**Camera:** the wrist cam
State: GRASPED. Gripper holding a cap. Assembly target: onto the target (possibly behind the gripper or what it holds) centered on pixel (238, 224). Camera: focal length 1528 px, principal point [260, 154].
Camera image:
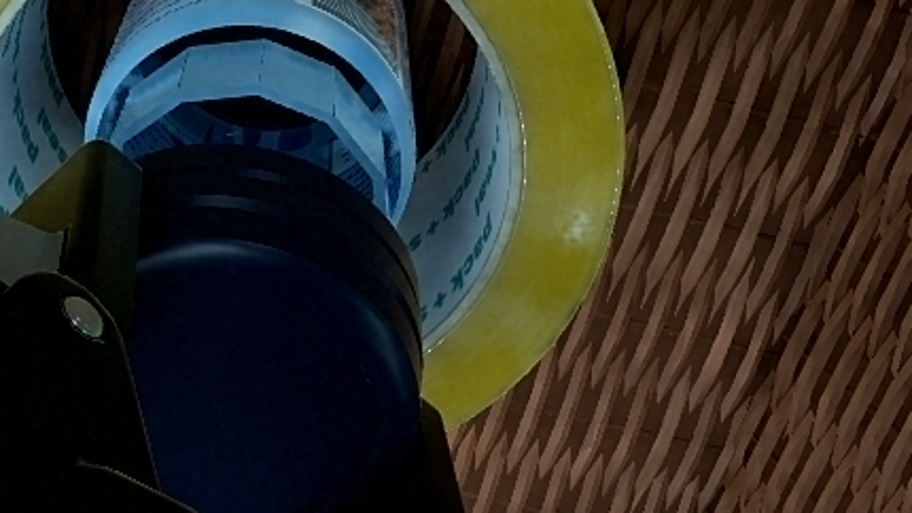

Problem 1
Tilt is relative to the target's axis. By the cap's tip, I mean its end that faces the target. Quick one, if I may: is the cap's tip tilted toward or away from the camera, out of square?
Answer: Toward
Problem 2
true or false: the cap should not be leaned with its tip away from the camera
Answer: false
